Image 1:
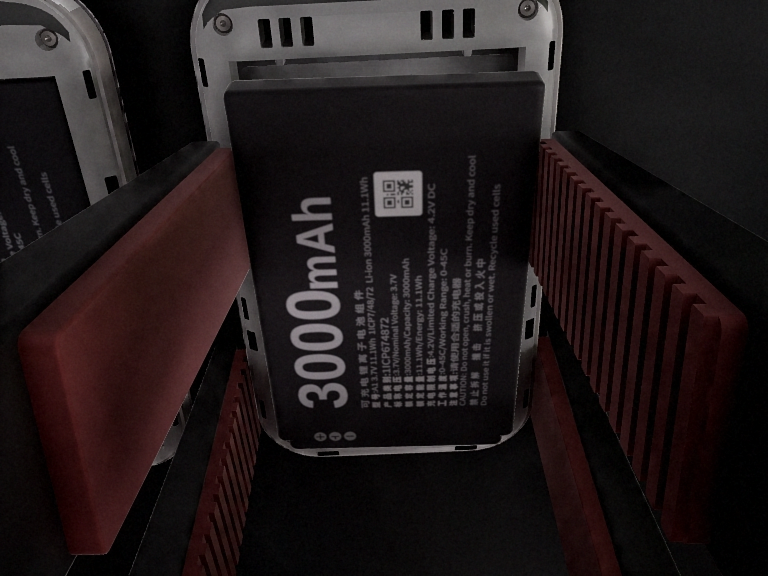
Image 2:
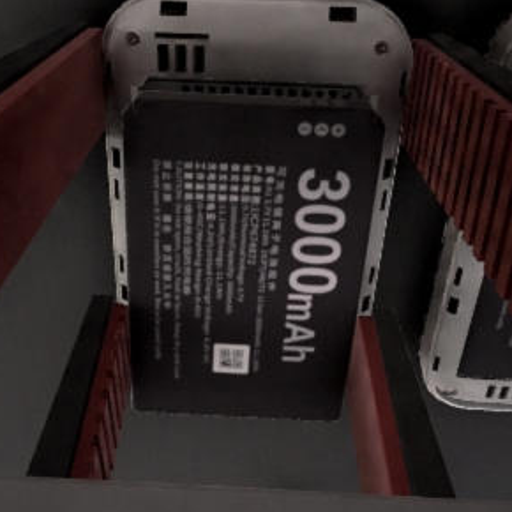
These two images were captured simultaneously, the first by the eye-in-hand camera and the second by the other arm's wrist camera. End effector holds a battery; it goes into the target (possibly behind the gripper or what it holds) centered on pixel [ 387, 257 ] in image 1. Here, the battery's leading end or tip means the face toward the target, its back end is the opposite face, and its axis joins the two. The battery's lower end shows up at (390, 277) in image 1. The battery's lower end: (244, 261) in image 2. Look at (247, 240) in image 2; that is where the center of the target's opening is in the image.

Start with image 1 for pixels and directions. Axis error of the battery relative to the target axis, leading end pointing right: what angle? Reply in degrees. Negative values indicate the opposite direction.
1
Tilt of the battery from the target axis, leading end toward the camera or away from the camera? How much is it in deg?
Toward, 2 degrees
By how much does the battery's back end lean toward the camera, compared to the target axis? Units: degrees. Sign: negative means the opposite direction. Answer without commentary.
-2
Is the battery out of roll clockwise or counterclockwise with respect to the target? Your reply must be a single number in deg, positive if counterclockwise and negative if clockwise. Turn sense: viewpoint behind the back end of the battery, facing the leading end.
-1
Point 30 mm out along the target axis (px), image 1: (390, 350)
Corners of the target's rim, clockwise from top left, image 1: (226, 59), (527, 43), (507, 406), (283, 416)
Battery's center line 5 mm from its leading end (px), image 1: (390, 292)
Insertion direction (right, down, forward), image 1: [-0.02, -0.53, 0.85]
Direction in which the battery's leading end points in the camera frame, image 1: [0.00, -0.56, 0.83]
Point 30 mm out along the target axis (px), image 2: (244, 341)
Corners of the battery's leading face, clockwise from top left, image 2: (126, 87), (383, 99), (337, 399), (135, 389)
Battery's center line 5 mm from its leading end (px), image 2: (244, 276)
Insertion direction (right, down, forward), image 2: [0.04, -0.41, 0.91]
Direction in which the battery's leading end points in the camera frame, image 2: [0.03, -0.37, 0.93]
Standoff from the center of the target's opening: 7.5 mm
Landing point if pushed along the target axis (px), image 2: (245, 240)
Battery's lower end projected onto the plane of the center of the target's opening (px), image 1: (389, 257)
